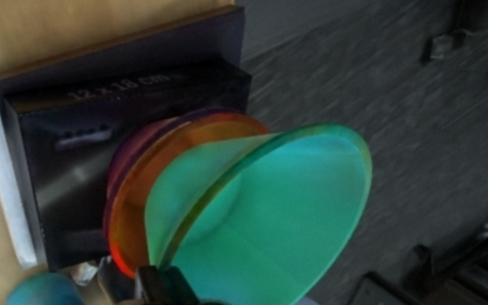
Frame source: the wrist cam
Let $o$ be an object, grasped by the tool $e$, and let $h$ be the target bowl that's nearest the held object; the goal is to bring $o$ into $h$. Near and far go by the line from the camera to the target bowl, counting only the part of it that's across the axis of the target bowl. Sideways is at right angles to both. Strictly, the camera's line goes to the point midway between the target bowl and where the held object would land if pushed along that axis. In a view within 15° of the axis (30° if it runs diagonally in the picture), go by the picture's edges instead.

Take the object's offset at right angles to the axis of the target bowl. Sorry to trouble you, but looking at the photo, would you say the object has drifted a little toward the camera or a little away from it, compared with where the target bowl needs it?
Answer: toward

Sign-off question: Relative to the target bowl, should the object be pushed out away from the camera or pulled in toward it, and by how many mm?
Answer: Out away from the camera, 26.6 mm

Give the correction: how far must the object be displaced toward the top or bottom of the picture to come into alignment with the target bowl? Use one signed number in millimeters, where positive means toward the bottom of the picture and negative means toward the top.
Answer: +3.7 mm

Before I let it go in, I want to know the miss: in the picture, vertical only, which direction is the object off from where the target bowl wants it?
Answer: Up

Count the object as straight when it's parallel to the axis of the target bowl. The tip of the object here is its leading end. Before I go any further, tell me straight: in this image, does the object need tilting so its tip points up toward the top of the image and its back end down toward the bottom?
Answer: Yes

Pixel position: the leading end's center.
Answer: [192, 196]

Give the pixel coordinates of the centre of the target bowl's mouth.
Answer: [198, 210]

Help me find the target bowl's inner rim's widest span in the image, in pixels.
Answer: 187

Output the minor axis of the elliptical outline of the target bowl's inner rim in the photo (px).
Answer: 119

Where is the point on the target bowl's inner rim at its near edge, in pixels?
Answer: [146, 165]

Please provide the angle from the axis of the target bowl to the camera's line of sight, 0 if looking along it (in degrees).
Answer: 50

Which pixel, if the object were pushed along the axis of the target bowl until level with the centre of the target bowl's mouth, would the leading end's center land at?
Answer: [180, 185]
